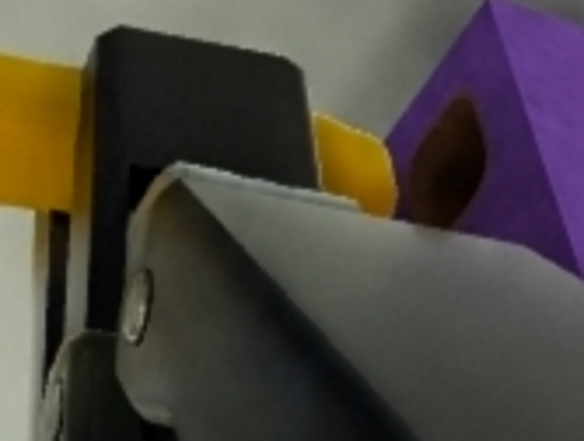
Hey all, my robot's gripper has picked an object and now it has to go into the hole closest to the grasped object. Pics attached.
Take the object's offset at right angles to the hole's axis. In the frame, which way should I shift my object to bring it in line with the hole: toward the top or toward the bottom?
top
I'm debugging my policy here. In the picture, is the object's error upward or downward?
Downward
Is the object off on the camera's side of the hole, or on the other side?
the camera's side
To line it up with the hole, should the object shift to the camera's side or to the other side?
the other side
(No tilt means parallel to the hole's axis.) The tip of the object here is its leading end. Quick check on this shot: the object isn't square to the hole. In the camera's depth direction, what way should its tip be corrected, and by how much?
Away from the camera, 4.6°
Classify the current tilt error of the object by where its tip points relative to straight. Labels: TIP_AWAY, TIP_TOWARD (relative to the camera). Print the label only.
TIP_TOWARD
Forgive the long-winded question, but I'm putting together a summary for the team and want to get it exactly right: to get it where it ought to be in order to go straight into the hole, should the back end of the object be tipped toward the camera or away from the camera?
Toward
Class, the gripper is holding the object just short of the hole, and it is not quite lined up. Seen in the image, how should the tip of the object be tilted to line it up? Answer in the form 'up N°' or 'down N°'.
down 4.4°
